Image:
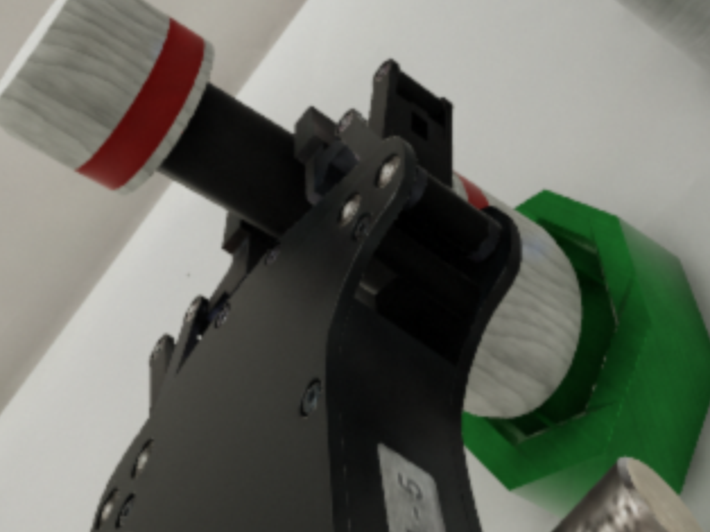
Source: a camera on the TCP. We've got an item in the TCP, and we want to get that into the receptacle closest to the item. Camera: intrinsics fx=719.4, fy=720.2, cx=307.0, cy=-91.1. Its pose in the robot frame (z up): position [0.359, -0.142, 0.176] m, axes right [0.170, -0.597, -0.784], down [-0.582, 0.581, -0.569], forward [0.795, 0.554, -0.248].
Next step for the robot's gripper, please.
Move the item 2 mm toward the top of the picture and 4 mm away from the viewer. Then slide it straight in.

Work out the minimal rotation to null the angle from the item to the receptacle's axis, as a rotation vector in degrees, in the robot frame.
[-1, 1, 0]

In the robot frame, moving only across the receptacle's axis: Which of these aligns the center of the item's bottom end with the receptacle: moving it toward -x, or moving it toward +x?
+x

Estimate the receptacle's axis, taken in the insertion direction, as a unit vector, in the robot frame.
[0.00, 0.00, -1.00]

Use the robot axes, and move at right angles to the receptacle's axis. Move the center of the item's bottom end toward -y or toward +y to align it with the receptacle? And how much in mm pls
+y, 2 mm

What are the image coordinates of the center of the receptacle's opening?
(528, 320)

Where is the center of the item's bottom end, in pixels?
(512, 319)

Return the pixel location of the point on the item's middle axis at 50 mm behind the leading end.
(380, 241)

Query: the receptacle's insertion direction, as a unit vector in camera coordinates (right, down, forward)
[0.78, 0.57, 0.25]

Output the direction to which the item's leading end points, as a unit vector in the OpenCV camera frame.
[0.78, 0.57, 0.27]

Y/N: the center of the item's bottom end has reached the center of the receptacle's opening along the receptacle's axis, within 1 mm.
No

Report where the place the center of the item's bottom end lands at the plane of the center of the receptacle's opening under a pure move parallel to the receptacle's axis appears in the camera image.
(535, 333)

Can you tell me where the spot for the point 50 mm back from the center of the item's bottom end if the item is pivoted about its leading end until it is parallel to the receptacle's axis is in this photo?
(379, 239)
